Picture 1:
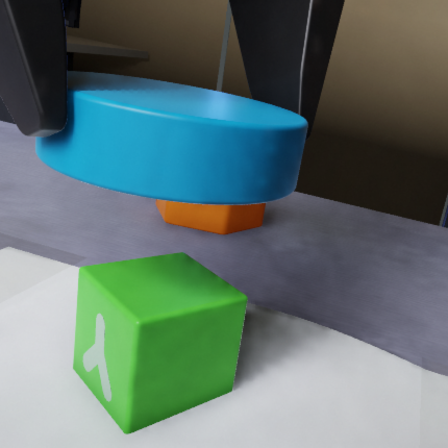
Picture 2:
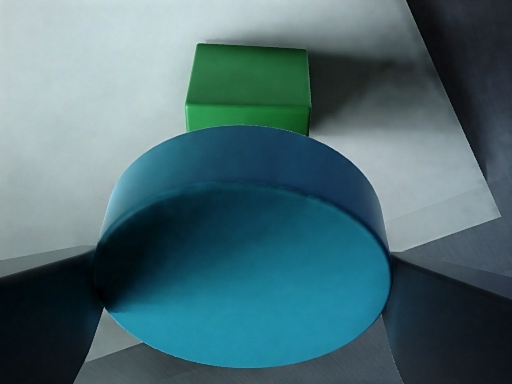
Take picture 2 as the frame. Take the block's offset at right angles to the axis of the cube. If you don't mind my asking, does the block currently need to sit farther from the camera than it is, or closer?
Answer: farther

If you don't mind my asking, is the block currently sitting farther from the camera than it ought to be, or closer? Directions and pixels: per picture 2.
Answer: closer

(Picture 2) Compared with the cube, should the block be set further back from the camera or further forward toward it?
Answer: Further back
